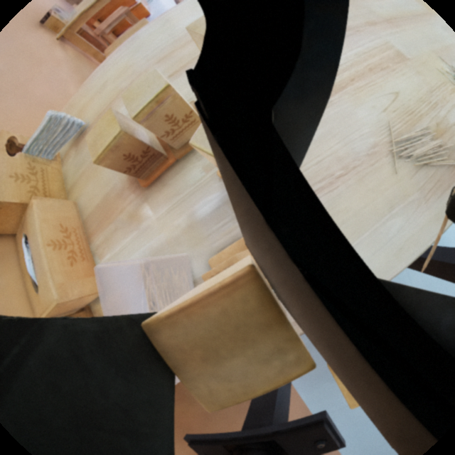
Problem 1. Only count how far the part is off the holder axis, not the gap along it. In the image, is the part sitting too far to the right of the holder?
Yes

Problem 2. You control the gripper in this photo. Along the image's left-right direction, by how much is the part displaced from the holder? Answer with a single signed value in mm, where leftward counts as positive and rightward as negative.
-9 mm

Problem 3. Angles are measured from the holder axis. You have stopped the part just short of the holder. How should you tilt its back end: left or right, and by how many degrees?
Left, 11.0°

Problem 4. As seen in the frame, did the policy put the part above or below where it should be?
Below

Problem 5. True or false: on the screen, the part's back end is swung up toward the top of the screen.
True
